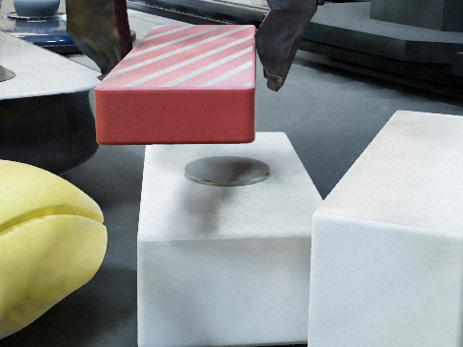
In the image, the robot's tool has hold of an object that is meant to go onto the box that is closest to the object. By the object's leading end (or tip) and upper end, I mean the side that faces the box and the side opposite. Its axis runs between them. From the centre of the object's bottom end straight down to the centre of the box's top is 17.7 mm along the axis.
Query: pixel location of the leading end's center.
[194, 94]

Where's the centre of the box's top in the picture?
[228, 168]

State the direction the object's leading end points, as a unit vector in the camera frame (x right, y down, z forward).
[0.00, 0.98, 0.20]

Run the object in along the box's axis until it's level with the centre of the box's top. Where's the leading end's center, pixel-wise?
[193, 177]

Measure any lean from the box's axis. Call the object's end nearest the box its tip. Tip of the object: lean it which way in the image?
Left

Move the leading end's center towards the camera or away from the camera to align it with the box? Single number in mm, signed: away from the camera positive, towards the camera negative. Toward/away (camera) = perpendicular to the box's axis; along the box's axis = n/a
7

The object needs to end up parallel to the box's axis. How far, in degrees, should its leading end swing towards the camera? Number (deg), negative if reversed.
0

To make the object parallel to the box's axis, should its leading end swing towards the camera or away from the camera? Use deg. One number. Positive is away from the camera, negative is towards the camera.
0

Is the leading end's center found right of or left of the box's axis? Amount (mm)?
7 mm left

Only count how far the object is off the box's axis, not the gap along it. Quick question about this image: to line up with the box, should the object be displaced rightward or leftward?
It should be displaced rightward.
